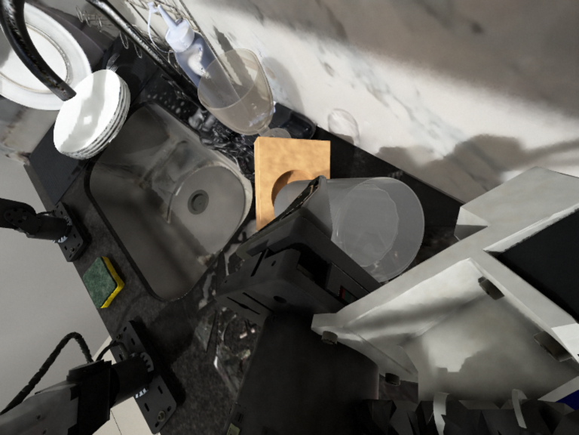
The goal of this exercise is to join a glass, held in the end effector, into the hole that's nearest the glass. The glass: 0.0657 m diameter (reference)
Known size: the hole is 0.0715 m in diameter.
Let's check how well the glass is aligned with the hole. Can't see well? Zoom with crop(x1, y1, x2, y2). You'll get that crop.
crop(180, 90, 400, 310)
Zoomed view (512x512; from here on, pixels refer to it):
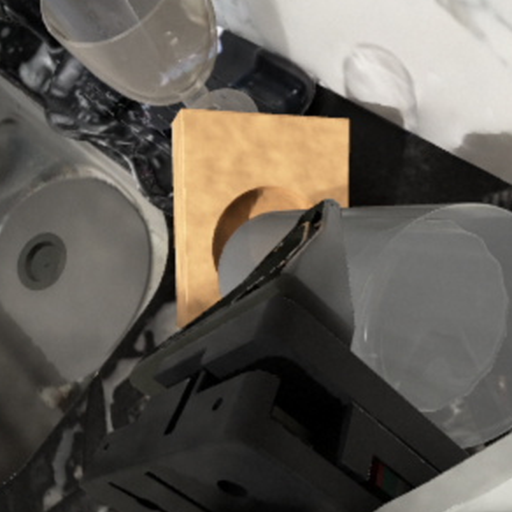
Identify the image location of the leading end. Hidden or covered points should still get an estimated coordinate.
[279, 275]
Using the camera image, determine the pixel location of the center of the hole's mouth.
[271, 248]
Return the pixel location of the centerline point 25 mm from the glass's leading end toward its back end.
[297, 280]
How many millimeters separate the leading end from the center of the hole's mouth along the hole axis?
Unclear from this far: about 32 to 62 mm. A closer look would help.
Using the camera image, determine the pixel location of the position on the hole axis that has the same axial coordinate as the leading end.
[295, 250]
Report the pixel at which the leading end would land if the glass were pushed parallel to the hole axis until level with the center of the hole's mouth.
[258, 270]
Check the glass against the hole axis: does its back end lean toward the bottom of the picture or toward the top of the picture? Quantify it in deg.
1° down
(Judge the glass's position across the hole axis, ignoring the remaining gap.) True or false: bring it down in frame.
False
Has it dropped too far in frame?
Yes
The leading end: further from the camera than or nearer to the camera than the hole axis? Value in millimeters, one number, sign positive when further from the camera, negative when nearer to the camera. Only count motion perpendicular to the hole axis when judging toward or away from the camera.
-6.4
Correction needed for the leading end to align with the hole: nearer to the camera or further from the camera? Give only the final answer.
Further
